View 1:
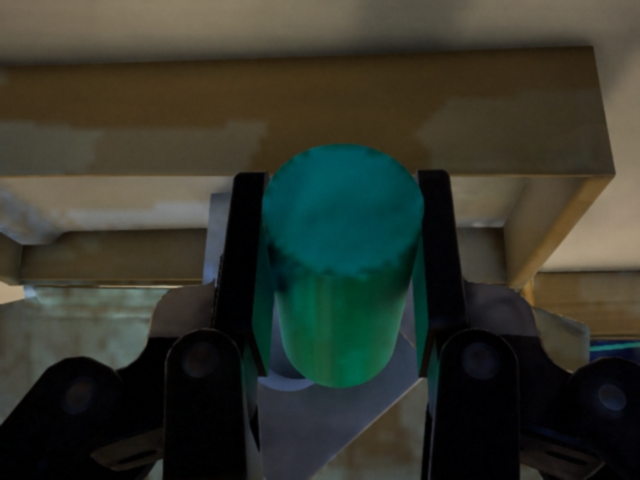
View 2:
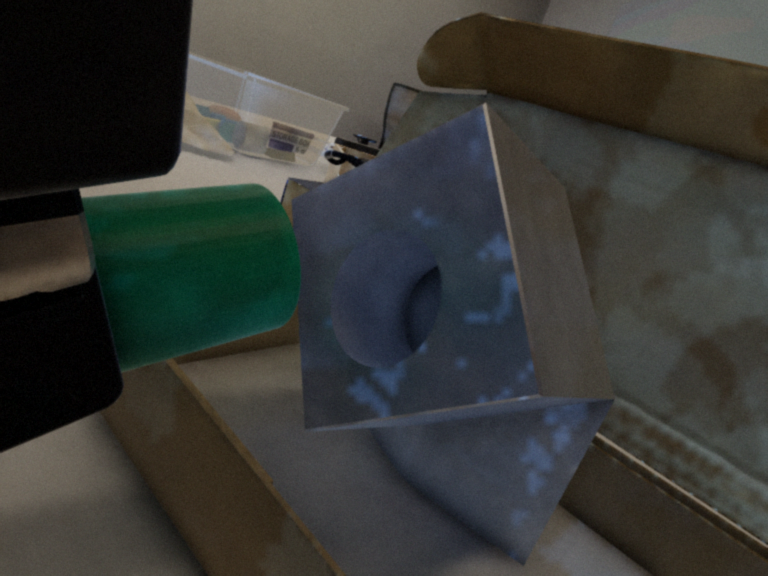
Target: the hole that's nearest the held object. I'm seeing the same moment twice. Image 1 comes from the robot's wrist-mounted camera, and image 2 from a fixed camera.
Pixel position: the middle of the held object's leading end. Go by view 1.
[338, 331]

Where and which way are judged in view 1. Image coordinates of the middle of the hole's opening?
[287, 337]

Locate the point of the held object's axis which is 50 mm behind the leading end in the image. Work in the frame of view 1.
[342, 232]

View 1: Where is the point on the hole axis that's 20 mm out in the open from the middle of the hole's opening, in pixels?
[279, 340]

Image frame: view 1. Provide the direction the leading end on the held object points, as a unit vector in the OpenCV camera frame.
[0.01, 0.53, 0.85]

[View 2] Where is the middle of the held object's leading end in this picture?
[263, 257]

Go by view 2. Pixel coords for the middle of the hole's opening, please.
[381, 297]

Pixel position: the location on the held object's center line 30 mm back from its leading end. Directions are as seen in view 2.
[115, 283]

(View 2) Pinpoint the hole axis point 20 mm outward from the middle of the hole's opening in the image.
[323, 281]

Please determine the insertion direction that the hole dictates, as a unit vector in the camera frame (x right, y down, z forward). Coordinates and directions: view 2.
[0.59, 0.18, 0.79]

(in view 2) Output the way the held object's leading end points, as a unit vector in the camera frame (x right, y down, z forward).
[0.75, -0.20, 0.63]

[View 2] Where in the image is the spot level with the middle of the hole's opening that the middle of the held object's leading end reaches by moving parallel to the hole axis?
[333, 277]

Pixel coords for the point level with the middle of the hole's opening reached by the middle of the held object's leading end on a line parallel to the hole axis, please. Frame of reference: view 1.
[340, 329]

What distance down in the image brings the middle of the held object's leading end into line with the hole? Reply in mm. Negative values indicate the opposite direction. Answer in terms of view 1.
2.6

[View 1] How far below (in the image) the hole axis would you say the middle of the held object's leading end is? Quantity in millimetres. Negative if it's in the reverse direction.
-2.6

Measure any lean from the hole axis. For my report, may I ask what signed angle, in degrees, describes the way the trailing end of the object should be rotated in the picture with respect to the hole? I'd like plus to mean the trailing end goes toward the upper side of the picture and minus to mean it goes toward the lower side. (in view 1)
-25°

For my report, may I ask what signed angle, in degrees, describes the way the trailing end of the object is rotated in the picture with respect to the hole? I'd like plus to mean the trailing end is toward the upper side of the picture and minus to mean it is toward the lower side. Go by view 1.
+25°

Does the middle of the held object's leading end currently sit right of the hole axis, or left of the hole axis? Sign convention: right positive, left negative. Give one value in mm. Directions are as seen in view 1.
16.6

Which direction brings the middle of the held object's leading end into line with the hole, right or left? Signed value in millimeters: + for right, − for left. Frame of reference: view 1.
-16.6

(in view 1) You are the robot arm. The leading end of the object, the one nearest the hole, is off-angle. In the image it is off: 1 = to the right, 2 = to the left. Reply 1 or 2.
2

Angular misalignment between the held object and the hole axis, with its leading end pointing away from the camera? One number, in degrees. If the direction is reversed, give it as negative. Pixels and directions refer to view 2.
-9

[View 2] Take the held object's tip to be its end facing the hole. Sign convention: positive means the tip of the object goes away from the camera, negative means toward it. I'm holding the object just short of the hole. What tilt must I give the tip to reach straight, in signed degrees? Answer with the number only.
9
